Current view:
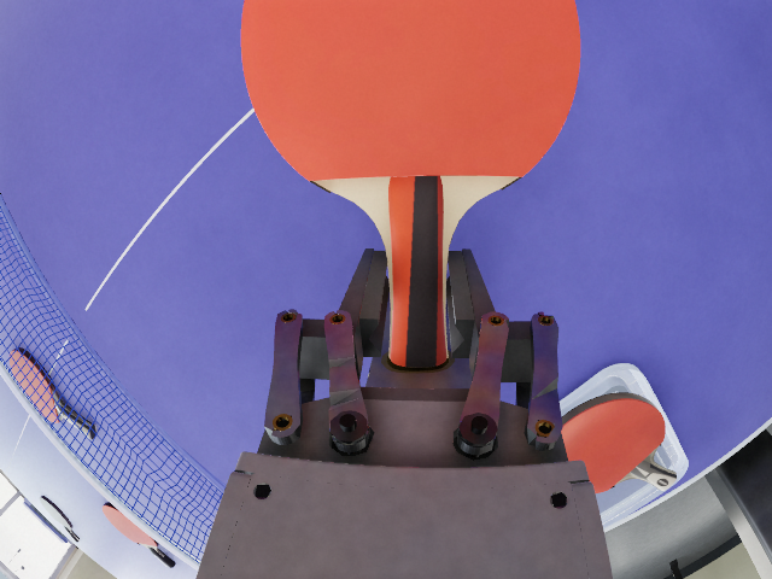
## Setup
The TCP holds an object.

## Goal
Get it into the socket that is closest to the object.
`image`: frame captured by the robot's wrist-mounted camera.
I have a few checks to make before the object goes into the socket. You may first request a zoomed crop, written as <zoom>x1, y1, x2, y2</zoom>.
<zoom>270, 170, 530, 430</zoom>
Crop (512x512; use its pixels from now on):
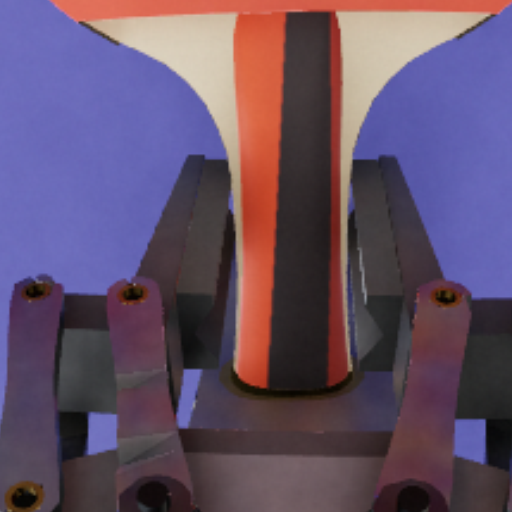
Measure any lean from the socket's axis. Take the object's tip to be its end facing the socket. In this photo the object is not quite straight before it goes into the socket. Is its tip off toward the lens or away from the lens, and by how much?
Away from the lens, 5.8°
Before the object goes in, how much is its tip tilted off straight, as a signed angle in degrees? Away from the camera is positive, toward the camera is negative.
+5.8°
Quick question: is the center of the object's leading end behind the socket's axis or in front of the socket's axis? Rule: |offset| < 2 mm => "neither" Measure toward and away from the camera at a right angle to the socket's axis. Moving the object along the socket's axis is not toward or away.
neither
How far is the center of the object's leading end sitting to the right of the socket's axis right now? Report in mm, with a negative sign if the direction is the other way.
0
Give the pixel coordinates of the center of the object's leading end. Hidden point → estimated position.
(292, 366)
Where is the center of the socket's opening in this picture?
(292, 372)
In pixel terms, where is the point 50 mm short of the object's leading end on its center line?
(291, 212)
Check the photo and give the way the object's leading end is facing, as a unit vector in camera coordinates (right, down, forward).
[0.05, 0.89, 0.46]
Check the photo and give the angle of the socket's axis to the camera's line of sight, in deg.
57.6°
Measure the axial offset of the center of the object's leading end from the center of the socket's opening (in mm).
2 mm
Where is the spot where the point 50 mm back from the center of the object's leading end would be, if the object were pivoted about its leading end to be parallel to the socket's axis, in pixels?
(287, 205)
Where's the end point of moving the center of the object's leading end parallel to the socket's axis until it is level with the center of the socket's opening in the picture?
(293, 372)
